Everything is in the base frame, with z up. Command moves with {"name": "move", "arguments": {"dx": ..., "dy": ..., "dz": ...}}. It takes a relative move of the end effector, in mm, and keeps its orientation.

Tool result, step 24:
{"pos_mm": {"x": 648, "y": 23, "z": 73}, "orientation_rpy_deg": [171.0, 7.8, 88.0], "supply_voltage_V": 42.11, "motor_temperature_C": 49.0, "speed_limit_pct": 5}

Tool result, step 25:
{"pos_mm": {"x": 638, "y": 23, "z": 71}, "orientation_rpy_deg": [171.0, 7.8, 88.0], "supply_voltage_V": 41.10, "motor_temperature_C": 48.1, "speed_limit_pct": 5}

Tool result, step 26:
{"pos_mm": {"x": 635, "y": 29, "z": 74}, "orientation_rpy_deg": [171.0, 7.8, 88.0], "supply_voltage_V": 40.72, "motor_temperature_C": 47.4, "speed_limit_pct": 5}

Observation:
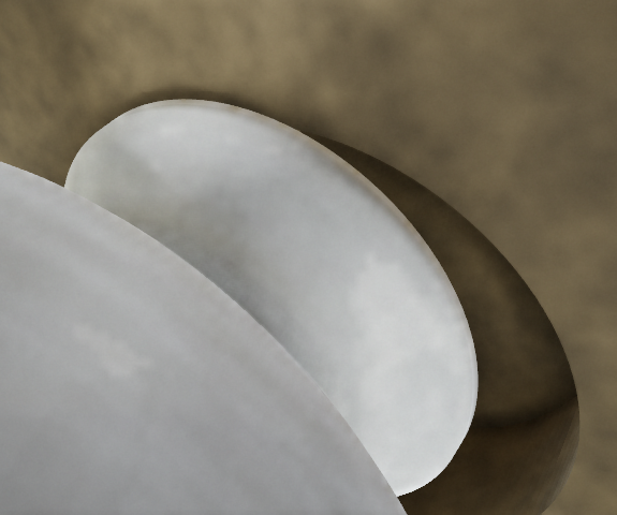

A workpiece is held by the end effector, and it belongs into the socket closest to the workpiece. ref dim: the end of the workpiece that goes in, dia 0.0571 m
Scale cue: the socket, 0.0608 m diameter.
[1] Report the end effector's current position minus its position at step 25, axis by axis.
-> {"x": -3, "y": 6, "z": 3}
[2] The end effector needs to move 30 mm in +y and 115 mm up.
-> {"name": "move", "arguments": {"dx": 0, "dy": 30, "dz": 115}}
